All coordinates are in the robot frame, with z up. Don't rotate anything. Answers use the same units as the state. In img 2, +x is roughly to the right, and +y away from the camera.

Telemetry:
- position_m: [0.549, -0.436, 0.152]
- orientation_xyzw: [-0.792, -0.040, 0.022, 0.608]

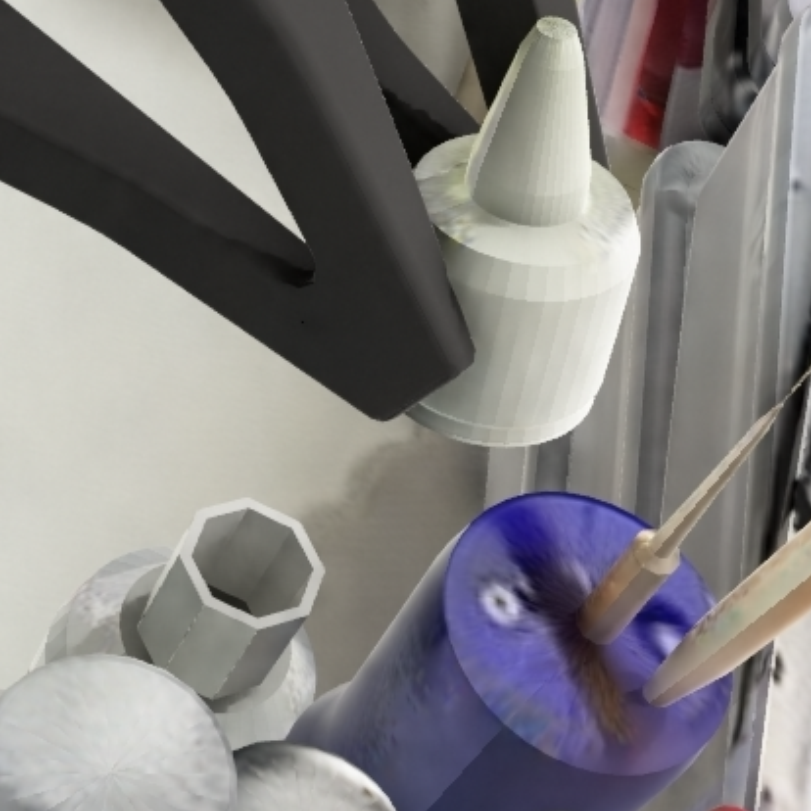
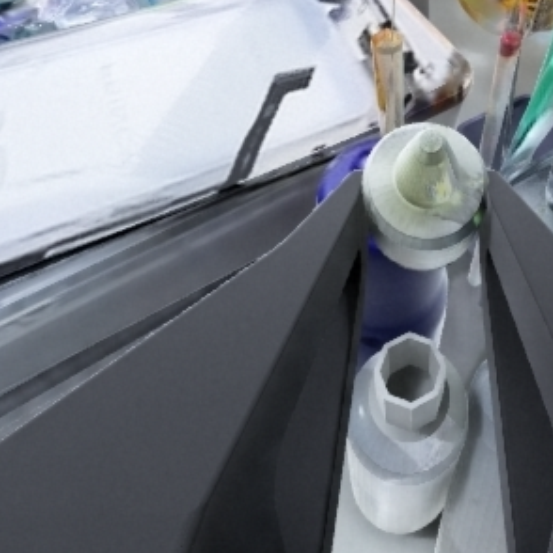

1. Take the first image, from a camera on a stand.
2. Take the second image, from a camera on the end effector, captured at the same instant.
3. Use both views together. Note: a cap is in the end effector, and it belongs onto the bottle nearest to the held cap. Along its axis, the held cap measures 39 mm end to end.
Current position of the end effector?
[0.549, -0.436, 0.152]
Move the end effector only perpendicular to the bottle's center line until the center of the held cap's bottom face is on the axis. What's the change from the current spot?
[-0.001, -0.010, 0.000]
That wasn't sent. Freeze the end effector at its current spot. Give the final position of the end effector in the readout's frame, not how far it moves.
[0.549, -0.436, 0.152]
